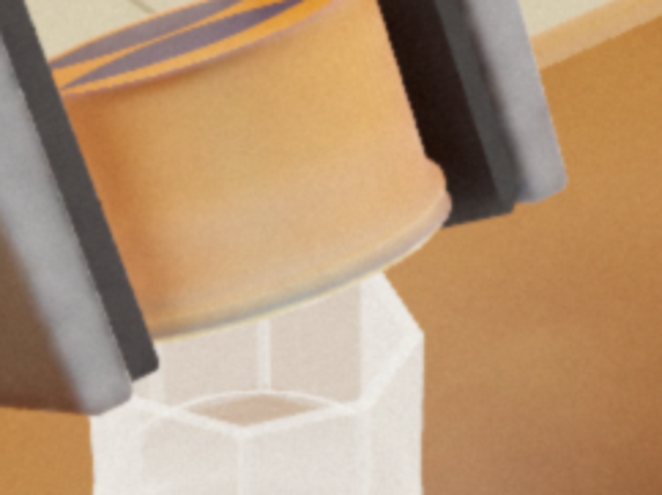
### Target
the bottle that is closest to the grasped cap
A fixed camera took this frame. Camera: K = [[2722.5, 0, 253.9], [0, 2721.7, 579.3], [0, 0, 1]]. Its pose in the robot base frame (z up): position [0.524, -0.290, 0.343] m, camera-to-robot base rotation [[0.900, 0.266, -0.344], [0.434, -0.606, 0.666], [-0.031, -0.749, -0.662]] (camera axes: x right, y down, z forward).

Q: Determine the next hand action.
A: Tilt the grasped cap's top 15° right and 20° to the near side, pivoting on its bottom. Then slide it straight on.
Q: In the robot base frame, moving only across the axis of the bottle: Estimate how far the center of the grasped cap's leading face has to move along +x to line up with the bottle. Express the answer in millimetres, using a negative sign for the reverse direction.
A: -1
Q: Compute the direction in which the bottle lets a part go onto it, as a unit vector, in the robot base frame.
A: [0.00, 0.00, -1.00]
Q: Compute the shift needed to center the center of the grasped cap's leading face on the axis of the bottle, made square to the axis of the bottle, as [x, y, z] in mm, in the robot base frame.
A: [-0.5, 0.2, 0.0]
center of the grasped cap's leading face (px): (253, 267)
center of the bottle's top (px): (251, 330)
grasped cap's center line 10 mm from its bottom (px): (217, 152)
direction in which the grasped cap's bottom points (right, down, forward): [0.29, 0.89, 0.36]
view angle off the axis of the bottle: 54°
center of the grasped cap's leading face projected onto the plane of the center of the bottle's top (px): (256, 333)
